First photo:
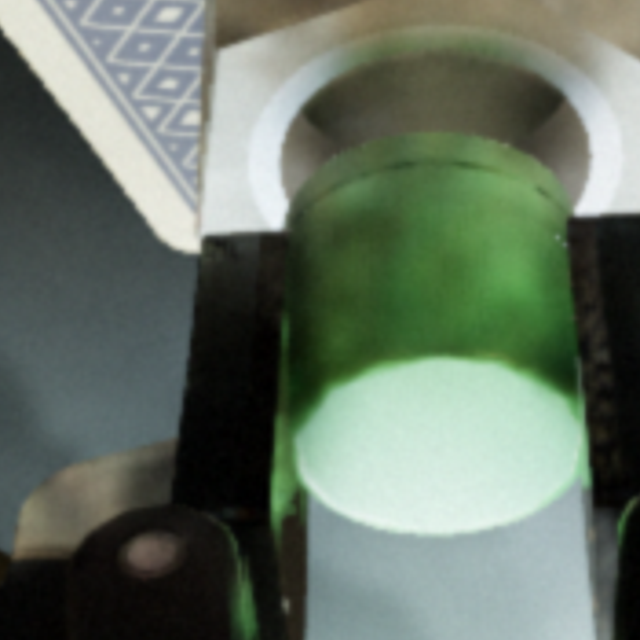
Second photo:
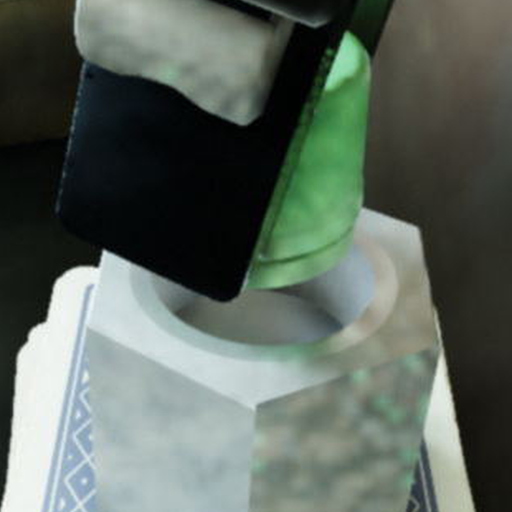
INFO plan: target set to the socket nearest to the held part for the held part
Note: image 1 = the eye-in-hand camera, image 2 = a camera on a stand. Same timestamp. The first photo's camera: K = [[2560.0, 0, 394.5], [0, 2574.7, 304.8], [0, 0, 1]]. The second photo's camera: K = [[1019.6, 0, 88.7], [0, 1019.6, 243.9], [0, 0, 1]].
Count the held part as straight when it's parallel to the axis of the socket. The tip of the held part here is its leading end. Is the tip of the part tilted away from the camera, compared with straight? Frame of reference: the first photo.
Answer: No
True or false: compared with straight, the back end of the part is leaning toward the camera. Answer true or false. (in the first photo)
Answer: false
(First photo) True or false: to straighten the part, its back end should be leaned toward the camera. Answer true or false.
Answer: true
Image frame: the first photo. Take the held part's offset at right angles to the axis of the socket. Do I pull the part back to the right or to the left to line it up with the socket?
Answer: right
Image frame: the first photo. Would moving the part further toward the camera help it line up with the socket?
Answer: Yes
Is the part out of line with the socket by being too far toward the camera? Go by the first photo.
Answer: No
